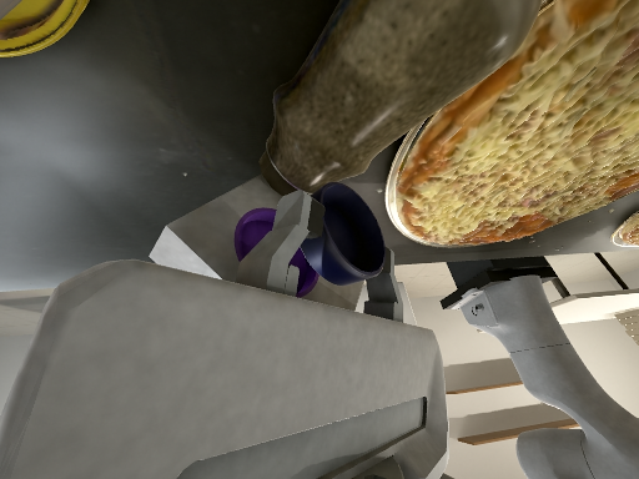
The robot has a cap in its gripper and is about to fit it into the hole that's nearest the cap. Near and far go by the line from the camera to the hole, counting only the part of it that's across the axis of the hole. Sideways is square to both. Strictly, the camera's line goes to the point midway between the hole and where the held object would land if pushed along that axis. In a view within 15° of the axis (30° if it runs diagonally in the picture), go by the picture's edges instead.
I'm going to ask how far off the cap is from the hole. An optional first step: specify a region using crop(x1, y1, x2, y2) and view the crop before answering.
crop(230, 180, 430, 380)
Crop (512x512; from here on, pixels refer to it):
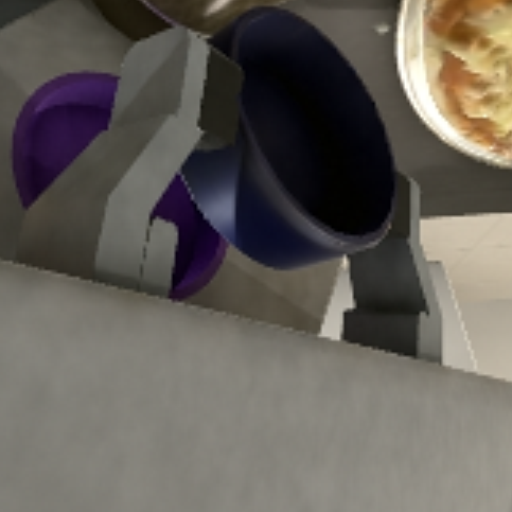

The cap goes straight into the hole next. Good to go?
No. Tilt the cap's back end 5° toward the top of the picture, pivoting on its leading end. Shift the cap 12.9 mm toward the top of the picture and 4.7 mm to the near side. Then push it straight in.
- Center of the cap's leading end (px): (256, 155)
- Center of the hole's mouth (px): (133, 179)
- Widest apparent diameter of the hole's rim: 235 px
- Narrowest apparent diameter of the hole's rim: 170 px
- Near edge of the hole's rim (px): (51, 234)
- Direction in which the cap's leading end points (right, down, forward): [-0.69, 0.38, 0.61]
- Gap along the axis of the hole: 32.8 mm
